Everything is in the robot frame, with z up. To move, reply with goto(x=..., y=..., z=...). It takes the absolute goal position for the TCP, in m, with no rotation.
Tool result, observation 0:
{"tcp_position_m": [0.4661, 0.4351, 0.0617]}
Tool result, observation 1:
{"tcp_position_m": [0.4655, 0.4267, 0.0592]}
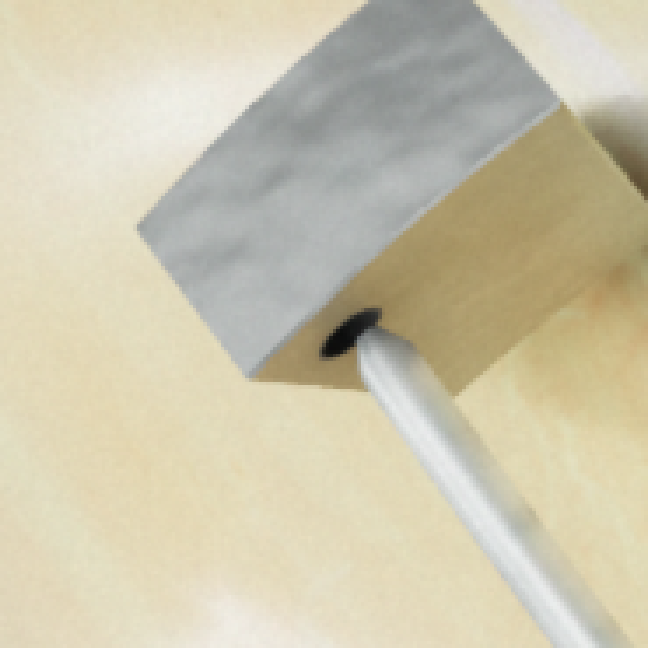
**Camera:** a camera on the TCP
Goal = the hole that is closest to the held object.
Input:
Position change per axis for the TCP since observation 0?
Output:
[-0.0006, -0.0084, -0.0025]

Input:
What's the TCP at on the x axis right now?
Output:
0.4655

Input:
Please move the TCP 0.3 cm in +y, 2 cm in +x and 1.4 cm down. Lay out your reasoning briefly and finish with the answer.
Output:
Now at [0.4655, 0.4267, 0.0592]
Move by [0.0200, 0.0030, -0.0140]
x: 0.4655 + 0.0200 = 0.4855
y: 0.4267 + 0.0030 = 0.4297
z: 0.0592 - 0.0140 = 0.0452
Answer: goto(x=0.4855, y=0.4297, z=0.0452)
